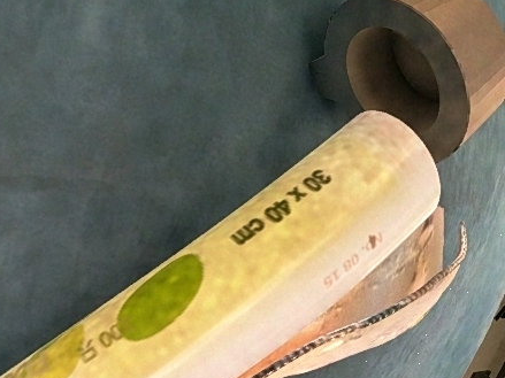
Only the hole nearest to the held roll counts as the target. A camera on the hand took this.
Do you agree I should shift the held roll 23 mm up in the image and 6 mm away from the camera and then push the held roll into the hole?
No. Tilt the held roll's back end 2.5 degrees up in the image and 8.6 degrees toward the camera, pivoting on its leading end. Then make that move, and slide it straight in.
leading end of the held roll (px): (396, 162)
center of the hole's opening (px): (390, 83)
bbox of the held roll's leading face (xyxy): [354, 108, 442, 213]
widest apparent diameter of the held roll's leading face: 121 px
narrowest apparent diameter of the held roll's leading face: 64 px
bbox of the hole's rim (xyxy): [346, 26, 439, 137]
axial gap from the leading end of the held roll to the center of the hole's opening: 29 mm
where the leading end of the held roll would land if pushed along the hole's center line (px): (436, 129)
